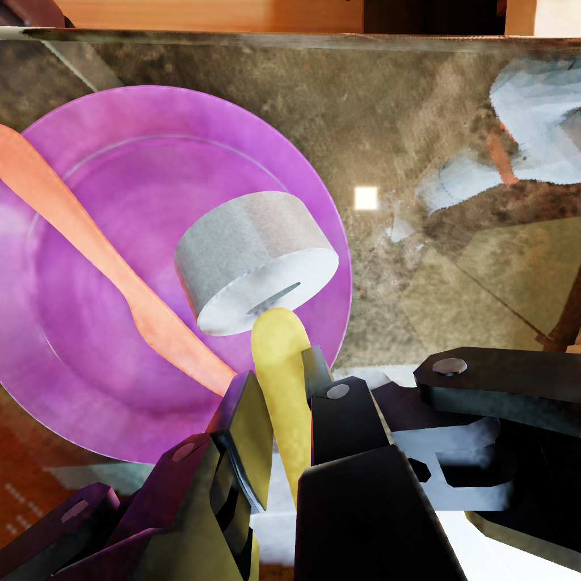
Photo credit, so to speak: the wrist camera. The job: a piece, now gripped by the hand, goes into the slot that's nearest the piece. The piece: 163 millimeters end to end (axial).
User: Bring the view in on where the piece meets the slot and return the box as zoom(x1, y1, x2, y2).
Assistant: zoom(140, 190, 420, 470)
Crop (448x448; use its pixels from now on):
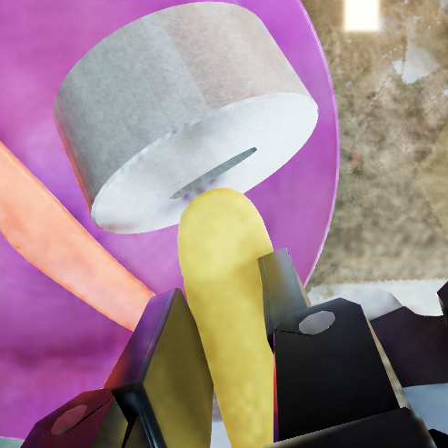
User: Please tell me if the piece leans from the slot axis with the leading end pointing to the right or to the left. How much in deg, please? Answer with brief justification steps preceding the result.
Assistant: Leading end at (208, 190)
30 mm back along its center line: (243, 314)
If it were straight, that would be at (266, 304)
The difference has a component of 25.0 px to the left
At about 4.52 px/mm, that's 25.0 / 4.52 = 5.5 mm
Its back end leans asin(5.5 / 30) = 11° that way, so its leading end points to the right
Answer: Right, 11°
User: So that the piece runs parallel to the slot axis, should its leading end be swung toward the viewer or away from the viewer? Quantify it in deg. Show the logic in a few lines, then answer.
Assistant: If it were straight, the piece would be seen about 72° from end-on
It's seen about 71° from end-on
Its back end leans 72 - 71 = 1° toward the viewer, so its leading end points away from the viewer
Answer: Toward, 1°
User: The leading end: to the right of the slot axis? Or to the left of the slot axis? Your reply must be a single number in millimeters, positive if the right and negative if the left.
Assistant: -3.0
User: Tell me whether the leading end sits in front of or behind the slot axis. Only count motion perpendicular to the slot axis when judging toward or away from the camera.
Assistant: Behind
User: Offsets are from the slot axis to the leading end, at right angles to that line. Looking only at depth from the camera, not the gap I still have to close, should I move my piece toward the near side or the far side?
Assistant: Toward the near side.
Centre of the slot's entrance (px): (213, 173)
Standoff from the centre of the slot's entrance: 1.3 mm
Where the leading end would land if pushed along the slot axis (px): (205, 186)
